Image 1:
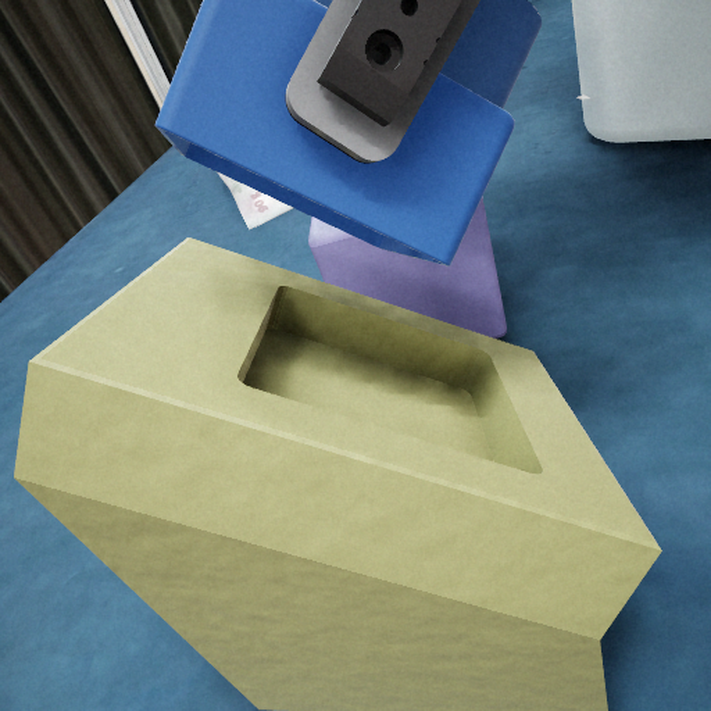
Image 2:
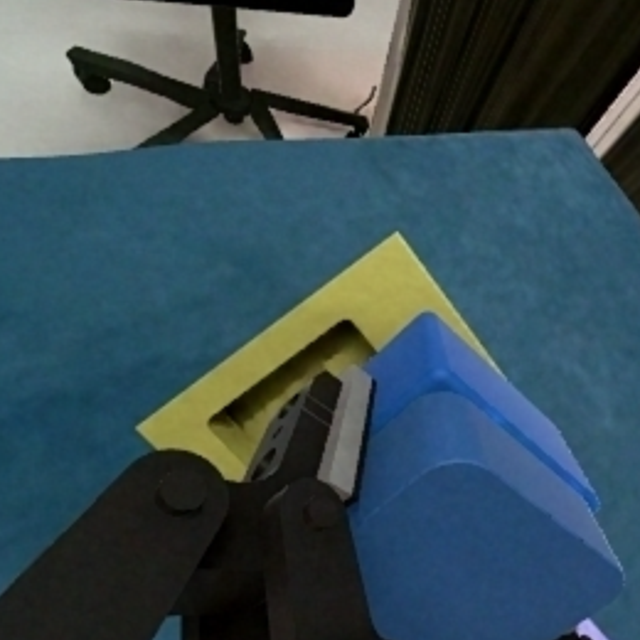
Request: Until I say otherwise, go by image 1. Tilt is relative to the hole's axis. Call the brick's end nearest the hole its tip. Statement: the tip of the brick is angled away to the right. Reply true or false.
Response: false
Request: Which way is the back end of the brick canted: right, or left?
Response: It's canted right.
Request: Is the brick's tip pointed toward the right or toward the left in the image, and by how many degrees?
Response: Toward the left, 5.0°
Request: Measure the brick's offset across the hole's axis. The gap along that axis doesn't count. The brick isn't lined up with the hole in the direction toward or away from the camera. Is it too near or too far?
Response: Too far
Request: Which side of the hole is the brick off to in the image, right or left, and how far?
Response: Left, 34 mm
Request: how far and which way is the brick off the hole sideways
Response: 34 mm left
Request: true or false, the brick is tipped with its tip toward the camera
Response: true
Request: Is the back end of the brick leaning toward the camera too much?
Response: No
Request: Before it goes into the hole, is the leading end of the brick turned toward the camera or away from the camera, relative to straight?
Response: toward
